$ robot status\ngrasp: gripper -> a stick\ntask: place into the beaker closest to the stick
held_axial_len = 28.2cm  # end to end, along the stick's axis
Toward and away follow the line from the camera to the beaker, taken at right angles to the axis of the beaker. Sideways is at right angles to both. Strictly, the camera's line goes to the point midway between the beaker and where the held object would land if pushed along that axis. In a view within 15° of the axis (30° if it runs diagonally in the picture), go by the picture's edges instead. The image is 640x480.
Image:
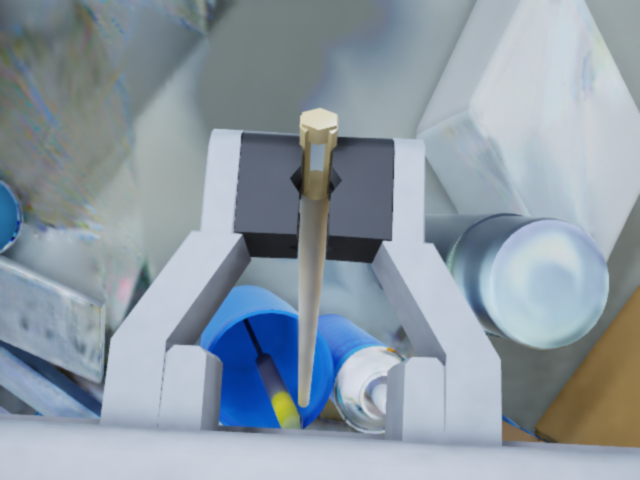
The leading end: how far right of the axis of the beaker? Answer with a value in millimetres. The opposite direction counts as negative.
9.3

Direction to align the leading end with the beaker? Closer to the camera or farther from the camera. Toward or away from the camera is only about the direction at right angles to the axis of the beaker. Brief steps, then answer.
Leading end at x=303, y=401, beaker at x=269, y=375
Gap along the axis ≈ 23.1 mm
Pushed straight in, it lands at x=296, y=390
Its miss has a component of 27.5 px farther from the camera
Scale that way ≈ 1.73 px/mm
Offset = 27.5 / 1.73 = 15.9 mm
Final answer: closer

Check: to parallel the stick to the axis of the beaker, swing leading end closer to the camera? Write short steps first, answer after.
Leading end at x=303, y=401
50 mm back along its center line: x=304, y=385
If it were straight, that would be at x=321, y=431
The difference has a component of 44.2 px closer to the camera
At about 2.1 px/mm, that's 44.2 / 2.1 = 21.0 mm
Its rear end leans asin(21.0 / 50) = 25° that way, so its leading end points farther from the camera
Final answer: yes

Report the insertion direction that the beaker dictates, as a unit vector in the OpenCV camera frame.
[-0.19, -0.04, 0.98]

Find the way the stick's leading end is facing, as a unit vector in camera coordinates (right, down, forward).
[-0.03, 0.37, 0.93]
